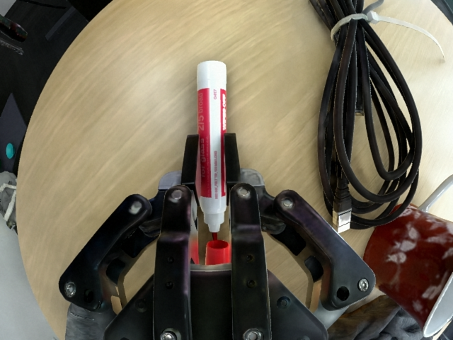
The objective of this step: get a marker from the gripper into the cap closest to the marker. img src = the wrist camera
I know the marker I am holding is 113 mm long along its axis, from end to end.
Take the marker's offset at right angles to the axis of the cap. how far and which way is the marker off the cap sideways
1.9 mm left

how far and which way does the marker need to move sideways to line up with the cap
1.9 mm right

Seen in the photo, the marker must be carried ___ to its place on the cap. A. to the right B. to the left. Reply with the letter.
A
